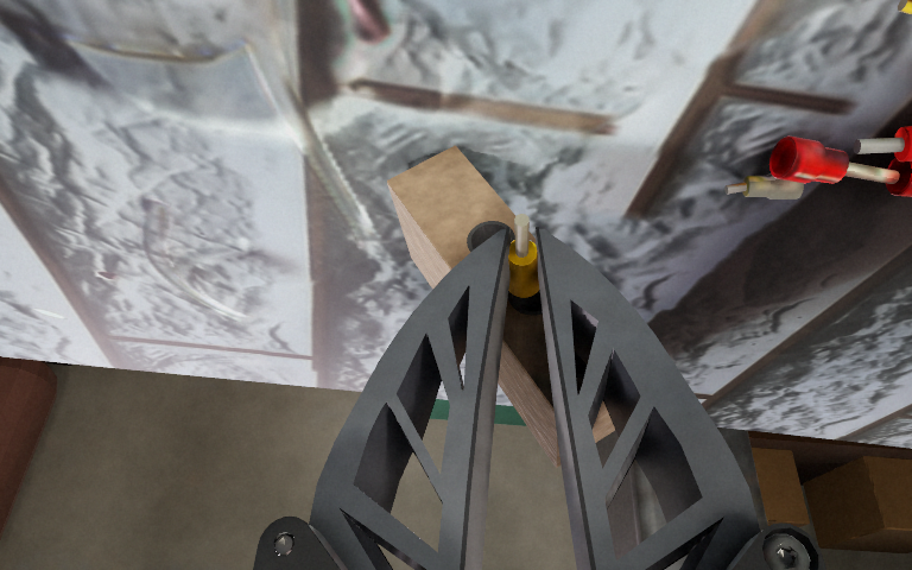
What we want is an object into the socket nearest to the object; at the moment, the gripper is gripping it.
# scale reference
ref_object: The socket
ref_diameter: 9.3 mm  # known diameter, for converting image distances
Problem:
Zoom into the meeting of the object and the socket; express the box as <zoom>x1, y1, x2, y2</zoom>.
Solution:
<zoom>420, 170, 590, 340</zoom>
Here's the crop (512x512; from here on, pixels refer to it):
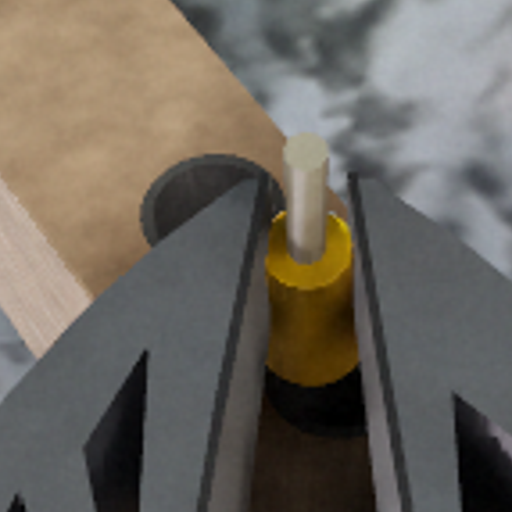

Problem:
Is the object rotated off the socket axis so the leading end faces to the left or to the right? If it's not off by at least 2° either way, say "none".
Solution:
none

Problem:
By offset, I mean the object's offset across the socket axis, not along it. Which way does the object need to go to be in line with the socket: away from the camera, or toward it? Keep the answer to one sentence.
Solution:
It needs to go toward the camera.

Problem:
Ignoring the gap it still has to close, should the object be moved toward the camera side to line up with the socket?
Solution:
Yes

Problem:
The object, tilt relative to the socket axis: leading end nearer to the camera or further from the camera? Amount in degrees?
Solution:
Further, 9°

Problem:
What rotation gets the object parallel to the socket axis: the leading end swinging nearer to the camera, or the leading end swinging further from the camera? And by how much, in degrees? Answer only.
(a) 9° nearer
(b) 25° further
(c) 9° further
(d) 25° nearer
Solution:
a
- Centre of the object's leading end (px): (312, 336)
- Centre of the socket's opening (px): (340, 370)
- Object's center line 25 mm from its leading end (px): (301, 169)
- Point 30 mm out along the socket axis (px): (329, 103)
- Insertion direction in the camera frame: [0.12, 0.53, 0.84]
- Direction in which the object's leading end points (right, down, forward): [0.12, 0.39, 0.91]
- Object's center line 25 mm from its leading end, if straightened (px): (297, 113)
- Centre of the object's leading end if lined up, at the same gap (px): (339, 353)
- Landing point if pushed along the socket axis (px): (313, 353)
